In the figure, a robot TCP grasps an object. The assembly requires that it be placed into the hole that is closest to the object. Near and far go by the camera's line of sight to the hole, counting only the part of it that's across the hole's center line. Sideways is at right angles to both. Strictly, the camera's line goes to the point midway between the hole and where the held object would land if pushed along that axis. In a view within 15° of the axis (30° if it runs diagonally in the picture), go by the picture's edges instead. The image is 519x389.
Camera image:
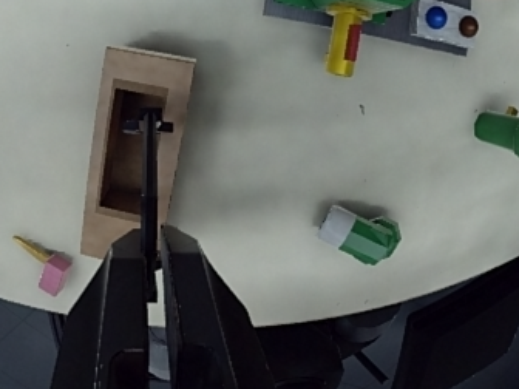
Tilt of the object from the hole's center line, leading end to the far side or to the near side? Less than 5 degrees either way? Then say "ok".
Far side
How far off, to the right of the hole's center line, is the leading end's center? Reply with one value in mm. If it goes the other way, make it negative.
14.6
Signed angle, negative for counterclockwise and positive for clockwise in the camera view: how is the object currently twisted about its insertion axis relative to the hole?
-8°
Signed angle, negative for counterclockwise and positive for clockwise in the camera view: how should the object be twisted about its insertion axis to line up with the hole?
8°
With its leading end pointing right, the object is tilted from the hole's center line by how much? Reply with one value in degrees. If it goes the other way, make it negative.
0
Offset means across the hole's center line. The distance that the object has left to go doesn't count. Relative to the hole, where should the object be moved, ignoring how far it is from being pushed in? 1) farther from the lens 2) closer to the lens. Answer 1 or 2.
2
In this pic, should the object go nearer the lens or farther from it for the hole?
Nearer
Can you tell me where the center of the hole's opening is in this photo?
[129, 155]
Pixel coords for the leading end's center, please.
[146, 192]
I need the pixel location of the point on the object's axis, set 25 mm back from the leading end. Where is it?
[146, 198]
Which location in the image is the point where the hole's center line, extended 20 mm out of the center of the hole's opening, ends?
[120, 168]
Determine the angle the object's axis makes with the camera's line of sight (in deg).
5
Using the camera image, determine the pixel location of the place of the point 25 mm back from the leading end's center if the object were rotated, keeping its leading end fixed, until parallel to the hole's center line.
[137, 217]
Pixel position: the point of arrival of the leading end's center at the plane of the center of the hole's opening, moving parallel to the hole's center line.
[151, 177]
